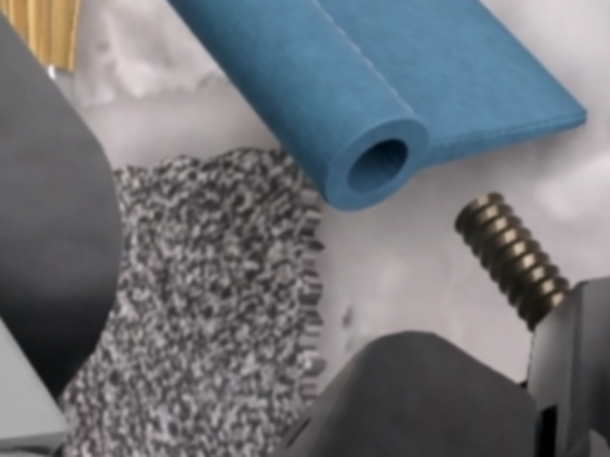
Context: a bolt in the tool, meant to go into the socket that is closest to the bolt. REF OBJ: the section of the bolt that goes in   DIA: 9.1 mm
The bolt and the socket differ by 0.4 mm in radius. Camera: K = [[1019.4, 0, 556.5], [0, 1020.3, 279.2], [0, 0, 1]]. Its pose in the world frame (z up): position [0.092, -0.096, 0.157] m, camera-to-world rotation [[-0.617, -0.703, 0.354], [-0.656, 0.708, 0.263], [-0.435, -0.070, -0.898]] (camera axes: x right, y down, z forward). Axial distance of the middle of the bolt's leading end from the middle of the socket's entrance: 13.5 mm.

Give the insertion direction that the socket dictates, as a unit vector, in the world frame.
[1.00, 0.00, 0.00]

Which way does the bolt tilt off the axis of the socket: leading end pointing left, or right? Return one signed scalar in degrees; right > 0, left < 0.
+4

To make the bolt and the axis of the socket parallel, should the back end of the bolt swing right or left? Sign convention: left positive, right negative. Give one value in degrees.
-4

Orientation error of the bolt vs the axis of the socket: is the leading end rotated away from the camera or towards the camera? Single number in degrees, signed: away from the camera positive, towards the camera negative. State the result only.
+5

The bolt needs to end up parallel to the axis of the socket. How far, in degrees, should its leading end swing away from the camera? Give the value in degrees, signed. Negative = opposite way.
-5

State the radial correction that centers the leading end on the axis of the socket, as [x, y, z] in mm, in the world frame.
[0.0, 4.6, 6.8]

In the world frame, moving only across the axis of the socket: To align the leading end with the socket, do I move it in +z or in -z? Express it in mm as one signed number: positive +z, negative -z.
+6.8

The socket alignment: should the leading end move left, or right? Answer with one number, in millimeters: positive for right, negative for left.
-6.5

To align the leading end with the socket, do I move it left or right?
Left

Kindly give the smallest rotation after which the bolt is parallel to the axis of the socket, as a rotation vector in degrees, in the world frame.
[0, -6, 2]

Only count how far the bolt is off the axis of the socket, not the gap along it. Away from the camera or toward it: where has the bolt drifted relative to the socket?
Away from it

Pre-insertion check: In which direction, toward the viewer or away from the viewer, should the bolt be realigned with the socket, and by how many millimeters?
Toward the viewer, 5.0 mm

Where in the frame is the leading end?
[480, 214]

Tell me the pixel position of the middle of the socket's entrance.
[378, 166]

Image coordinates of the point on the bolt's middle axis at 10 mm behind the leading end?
[518, 264]

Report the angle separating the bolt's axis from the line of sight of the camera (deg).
59
